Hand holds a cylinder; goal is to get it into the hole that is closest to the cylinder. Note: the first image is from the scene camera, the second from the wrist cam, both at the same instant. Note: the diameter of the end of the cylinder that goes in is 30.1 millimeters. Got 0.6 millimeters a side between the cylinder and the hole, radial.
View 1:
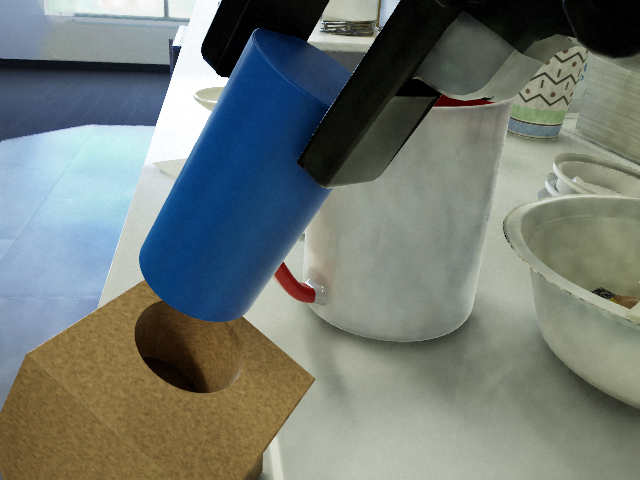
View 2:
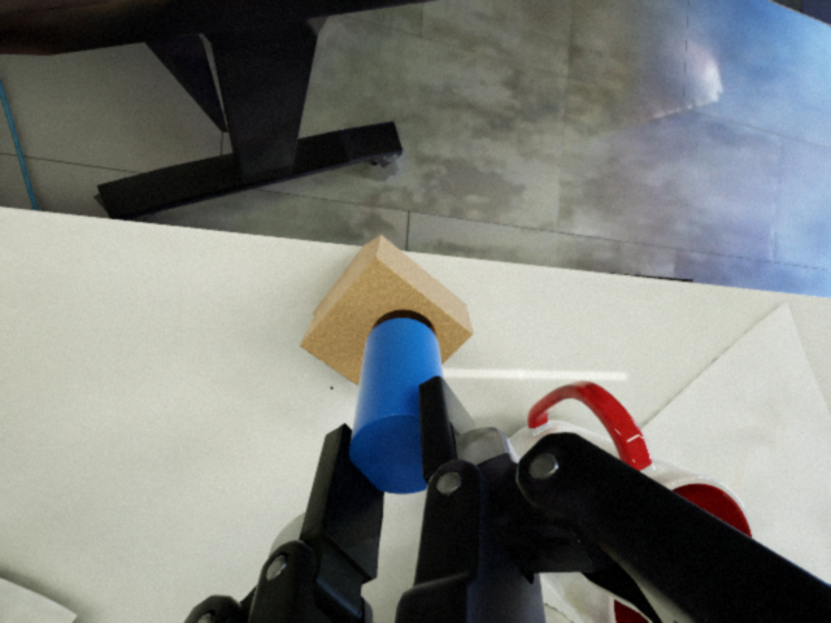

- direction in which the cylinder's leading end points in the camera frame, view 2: [-0.02, -0.43, 0.90]
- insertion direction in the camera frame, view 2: [-0.01, -0.42, 0.91]
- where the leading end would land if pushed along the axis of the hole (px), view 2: x=403, y=323
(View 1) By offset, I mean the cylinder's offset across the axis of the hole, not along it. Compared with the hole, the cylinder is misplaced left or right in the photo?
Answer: Left
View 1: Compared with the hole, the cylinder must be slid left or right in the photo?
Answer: Right
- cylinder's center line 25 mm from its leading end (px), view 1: x=245, y=199
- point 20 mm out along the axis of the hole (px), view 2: x=402, y=363
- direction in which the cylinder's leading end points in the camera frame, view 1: [-0.52, 0.70, 0.49]
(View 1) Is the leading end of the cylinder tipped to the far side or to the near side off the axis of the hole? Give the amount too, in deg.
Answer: 1° to the near side
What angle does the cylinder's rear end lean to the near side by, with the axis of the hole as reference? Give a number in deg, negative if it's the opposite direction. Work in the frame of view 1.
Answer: -1
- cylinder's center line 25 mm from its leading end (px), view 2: x=401, y=388
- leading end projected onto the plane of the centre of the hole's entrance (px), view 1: x=159, y=337
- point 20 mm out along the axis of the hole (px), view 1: x=223, y=296
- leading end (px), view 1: x=198, y=275
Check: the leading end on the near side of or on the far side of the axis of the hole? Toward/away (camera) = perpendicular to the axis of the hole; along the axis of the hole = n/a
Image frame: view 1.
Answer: near side
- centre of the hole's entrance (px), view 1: x=191, y=343
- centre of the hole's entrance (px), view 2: x=403, y=340
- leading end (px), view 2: x=401, y=351
